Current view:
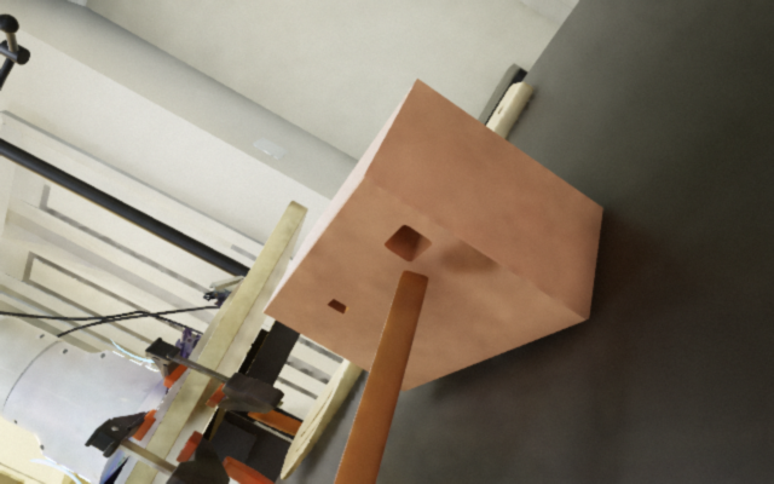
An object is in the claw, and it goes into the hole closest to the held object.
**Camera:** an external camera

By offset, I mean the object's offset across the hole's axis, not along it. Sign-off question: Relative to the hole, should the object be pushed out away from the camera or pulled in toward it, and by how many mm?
In toward the camera, 6.6 mm

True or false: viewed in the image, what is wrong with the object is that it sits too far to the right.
True

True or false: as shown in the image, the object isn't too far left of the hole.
True

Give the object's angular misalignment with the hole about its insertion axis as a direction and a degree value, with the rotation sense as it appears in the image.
anticlockwise 22.8 deg

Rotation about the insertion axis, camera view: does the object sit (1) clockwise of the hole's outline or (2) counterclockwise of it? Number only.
2

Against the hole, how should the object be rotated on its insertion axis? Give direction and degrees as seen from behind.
Clockwise 22.8°

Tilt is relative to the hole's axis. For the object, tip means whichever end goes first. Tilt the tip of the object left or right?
Right

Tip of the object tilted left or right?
Left

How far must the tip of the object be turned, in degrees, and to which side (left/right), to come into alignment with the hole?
5.4 degrees, right
